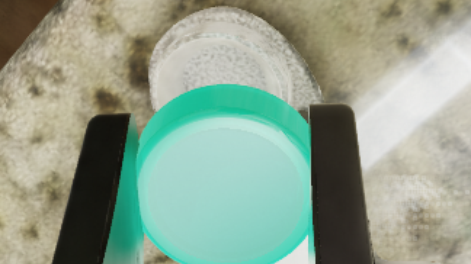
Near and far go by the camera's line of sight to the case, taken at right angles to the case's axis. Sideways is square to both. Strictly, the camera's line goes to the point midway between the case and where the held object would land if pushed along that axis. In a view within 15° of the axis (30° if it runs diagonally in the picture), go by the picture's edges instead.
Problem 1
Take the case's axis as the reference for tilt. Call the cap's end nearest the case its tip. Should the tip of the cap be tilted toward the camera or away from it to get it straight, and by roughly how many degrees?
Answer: Toward the camera, 4°

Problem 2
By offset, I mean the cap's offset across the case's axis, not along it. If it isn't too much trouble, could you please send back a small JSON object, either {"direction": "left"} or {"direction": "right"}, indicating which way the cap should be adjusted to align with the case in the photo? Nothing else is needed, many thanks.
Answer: {"direction": "left"}

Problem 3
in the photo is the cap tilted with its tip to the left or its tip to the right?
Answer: left

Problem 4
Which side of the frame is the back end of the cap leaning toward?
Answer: Right
